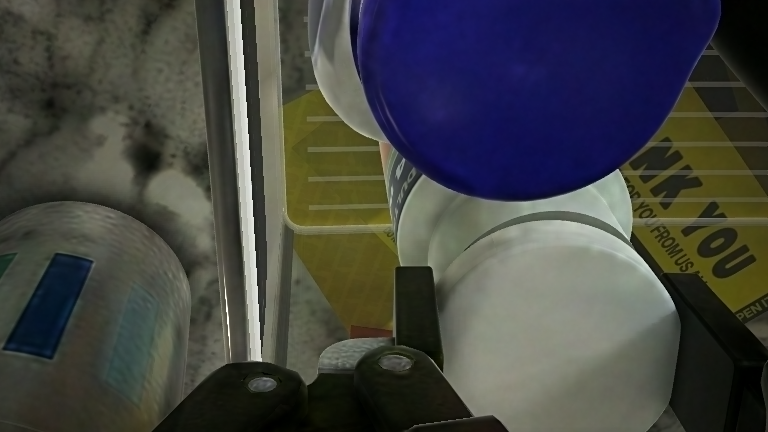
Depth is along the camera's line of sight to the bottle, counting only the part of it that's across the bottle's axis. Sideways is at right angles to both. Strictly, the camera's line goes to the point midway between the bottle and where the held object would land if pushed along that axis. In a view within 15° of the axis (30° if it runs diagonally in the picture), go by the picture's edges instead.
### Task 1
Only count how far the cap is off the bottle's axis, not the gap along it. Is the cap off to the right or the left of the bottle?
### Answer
It's off to the left.

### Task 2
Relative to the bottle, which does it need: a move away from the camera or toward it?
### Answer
toward

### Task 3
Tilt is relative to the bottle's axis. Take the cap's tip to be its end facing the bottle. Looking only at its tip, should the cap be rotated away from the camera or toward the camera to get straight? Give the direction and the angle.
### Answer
Toward the camera, 12°

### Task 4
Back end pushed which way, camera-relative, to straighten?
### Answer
Away from the camera.

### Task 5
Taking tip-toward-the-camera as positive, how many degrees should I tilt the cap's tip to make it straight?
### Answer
12 degrees
